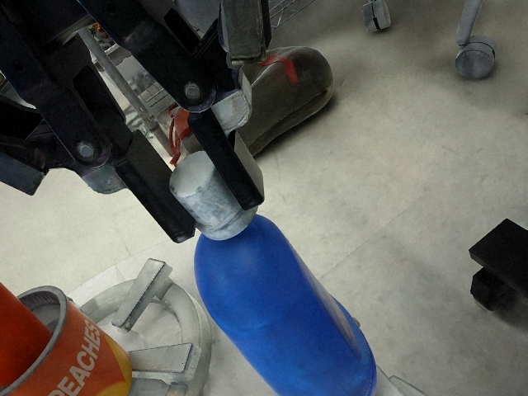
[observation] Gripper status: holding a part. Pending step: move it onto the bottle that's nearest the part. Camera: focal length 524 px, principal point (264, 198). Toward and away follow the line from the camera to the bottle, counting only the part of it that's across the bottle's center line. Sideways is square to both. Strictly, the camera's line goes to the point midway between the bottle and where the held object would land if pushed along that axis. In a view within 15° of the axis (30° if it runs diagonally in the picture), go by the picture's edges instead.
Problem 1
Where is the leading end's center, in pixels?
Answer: (229, 210)

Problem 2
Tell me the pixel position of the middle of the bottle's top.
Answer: (219, 233)

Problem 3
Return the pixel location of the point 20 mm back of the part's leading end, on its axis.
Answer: (198, 179)

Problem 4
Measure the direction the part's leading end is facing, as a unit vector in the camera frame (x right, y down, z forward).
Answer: [0.48, 0.53, 0.70]

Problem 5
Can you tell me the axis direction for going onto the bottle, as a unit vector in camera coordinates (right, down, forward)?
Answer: [0.43, 0.65, 0.63]

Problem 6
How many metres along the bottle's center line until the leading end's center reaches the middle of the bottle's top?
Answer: 0.0058 m

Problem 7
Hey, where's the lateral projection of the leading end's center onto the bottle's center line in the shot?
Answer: (211, 224)

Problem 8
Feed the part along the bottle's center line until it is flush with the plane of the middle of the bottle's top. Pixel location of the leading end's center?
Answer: (236, 220)

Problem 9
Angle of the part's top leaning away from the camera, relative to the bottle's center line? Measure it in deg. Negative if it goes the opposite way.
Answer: -5

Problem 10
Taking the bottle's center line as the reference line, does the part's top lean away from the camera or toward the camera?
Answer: toward

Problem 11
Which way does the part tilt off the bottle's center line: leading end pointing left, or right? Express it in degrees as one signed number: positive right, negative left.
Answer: +7

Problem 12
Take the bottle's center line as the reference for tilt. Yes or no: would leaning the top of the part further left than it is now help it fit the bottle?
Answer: no

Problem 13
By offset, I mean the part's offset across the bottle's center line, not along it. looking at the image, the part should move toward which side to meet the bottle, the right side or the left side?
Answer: the left side

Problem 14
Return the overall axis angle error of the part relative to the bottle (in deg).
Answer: 8 deg
